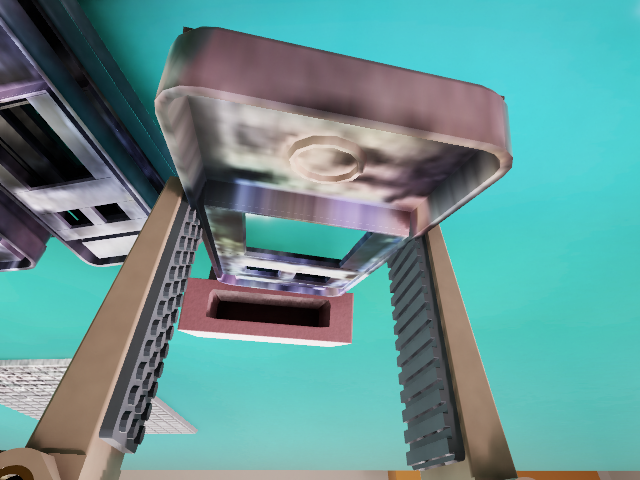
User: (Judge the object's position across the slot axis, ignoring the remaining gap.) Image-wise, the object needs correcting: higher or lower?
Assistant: Lower
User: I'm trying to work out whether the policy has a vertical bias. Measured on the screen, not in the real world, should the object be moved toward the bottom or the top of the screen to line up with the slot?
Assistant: Bottom
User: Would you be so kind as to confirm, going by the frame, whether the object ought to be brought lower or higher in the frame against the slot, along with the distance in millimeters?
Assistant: Lower, 13.9 mm
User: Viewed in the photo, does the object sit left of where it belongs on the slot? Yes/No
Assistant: No
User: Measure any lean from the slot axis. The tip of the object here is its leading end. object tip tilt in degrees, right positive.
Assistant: -2
